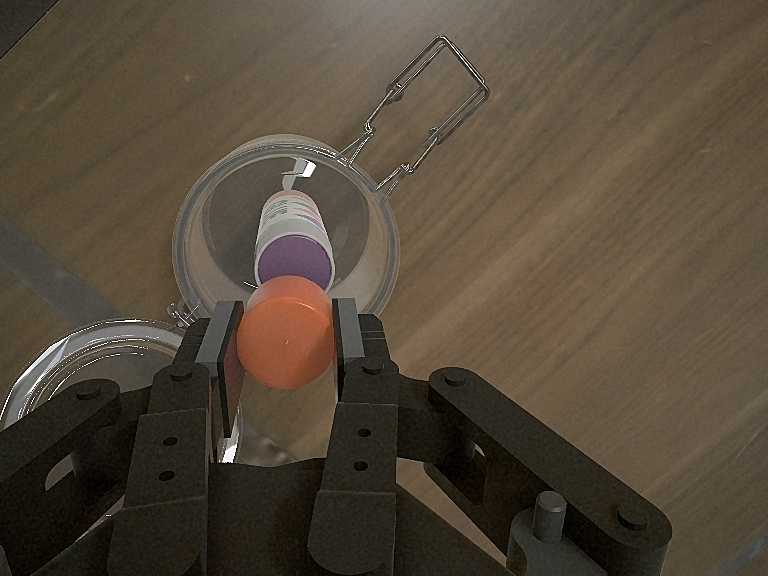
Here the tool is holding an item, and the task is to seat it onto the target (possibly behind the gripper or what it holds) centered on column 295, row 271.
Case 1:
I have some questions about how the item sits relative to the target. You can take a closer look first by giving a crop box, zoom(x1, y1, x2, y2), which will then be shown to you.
zoom(180, 210, 410, 440)
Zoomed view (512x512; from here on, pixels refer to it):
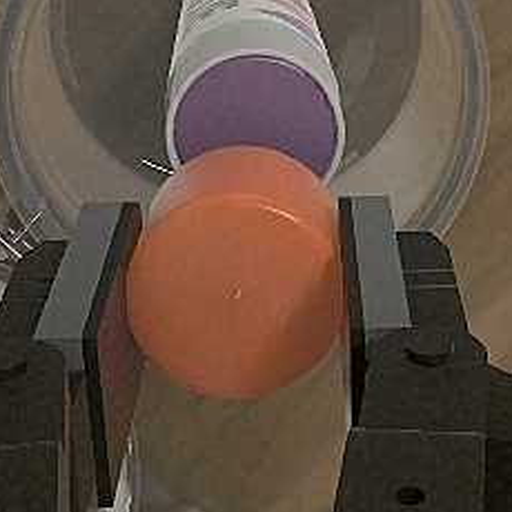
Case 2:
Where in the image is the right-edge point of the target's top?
[345, 131]
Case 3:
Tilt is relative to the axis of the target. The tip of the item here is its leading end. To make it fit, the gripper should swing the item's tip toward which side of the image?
Left
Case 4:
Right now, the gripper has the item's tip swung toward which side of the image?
Right
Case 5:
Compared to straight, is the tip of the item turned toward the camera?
No
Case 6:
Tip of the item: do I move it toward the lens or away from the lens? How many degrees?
Toward the lens, 2°
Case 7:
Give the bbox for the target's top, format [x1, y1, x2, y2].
[165, 48, 344, 220]
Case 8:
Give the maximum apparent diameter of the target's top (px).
180
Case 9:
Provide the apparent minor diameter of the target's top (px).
170
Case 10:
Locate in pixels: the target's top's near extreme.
[251, 47]
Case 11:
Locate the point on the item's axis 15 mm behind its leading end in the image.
[239, 274]
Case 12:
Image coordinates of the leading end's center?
[244, 240]
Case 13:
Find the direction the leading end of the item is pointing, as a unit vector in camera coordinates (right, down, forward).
[-0.10, -0.24, 0.96]
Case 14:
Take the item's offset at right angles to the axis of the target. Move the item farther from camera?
No
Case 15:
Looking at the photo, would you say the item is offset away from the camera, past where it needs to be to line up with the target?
Yes
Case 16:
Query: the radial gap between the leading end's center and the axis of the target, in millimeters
14
